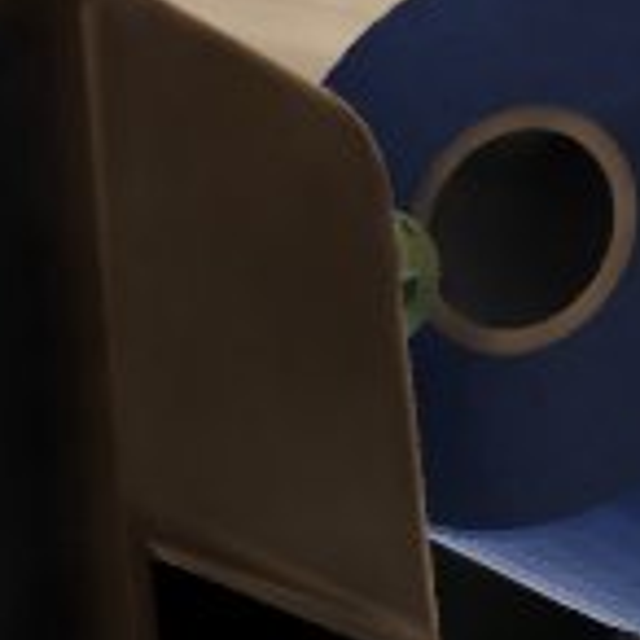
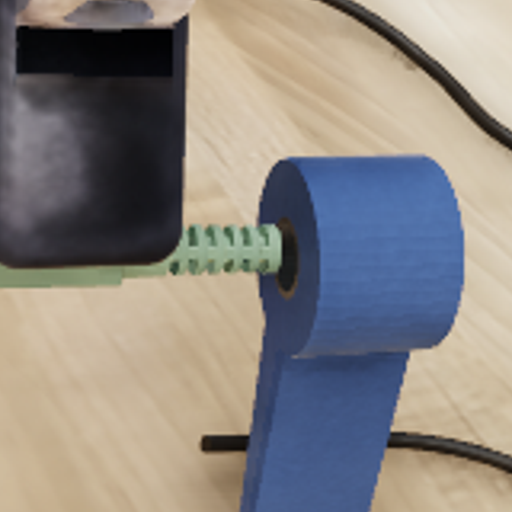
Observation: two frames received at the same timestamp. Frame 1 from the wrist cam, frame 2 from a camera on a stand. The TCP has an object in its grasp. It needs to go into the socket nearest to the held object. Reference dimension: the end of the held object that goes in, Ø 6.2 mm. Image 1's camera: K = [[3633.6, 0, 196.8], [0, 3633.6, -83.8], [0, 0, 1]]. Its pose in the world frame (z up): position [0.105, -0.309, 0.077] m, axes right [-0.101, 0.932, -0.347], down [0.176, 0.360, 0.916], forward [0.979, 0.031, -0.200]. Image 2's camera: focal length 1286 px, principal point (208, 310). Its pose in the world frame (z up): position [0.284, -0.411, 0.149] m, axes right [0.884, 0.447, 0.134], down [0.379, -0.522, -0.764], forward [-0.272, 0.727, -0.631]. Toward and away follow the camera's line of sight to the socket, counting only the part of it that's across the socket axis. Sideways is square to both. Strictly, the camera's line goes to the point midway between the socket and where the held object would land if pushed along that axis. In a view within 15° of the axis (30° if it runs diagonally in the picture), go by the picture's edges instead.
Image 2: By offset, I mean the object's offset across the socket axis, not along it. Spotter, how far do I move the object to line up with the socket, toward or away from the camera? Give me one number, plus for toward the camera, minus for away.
-5.1 mm
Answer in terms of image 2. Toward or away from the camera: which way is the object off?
Toward the camera
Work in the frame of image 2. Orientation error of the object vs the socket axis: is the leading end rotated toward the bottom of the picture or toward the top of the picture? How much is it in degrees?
Down, 2°
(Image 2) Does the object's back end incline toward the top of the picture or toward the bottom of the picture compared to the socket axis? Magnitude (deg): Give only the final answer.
Up, 2°
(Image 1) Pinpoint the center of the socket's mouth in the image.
(518, 228)
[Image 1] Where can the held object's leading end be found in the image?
(378, 282)
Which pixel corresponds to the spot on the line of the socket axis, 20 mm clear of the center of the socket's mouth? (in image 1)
(258, 57)
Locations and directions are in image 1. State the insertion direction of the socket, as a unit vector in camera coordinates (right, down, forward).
[0.53, 0.37, 0.77]
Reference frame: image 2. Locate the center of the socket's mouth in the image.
(285, 258)
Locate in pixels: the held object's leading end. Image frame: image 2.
(274, 249)
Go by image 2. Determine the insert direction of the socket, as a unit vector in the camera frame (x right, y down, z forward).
[0.96, -0.05, 0.26]
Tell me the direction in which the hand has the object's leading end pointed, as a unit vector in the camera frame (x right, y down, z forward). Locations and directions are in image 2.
[0.95, -0.02, 0.30]
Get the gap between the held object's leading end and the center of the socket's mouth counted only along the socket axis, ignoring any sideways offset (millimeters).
3.2 mm
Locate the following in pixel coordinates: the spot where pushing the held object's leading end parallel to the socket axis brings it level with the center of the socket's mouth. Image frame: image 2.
(299, 248)
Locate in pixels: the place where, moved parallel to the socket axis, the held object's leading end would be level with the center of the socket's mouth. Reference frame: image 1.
(416, 305)
